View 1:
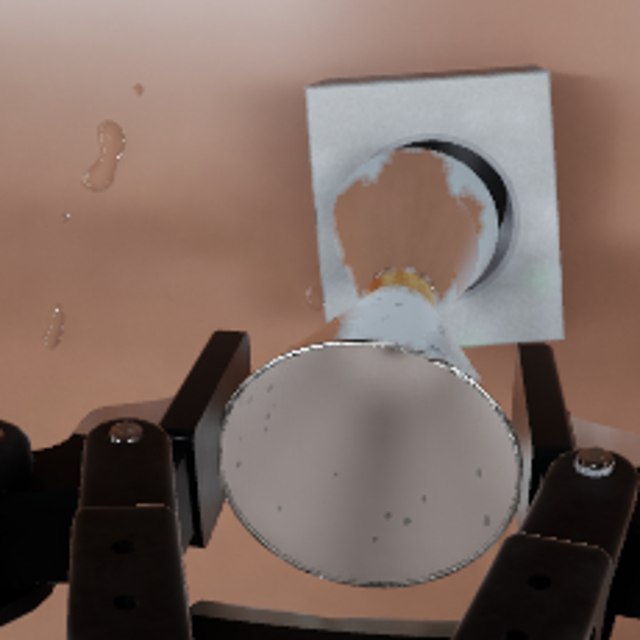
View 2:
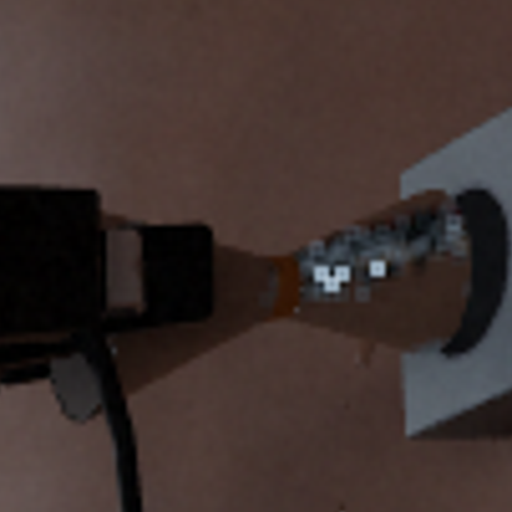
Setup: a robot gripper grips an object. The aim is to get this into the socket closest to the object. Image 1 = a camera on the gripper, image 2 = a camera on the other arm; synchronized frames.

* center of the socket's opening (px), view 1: [431, 220]
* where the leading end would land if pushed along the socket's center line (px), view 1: [416, 220]
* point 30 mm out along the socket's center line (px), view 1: [428, 245]
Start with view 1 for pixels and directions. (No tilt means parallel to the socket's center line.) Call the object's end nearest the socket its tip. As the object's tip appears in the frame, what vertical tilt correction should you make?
Tip tilted down
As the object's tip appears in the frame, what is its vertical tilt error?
Tip tilted up
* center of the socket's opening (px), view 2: [462, 271]
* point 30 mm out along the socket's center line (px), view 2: [382, 263]
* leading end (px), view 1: [414, 227]
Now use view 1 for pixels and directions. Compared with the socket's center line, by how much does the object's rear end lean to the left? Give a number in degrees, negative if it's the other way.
+1
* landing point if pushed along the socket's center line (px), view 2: [453, 275]
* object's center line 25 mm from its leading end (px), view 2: [359, 279]
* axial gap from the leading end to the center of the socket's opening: 10.0 mm
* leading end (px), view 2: [427, 272]
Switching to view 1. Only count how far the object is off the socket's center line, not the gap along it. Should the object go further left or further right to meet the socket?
right
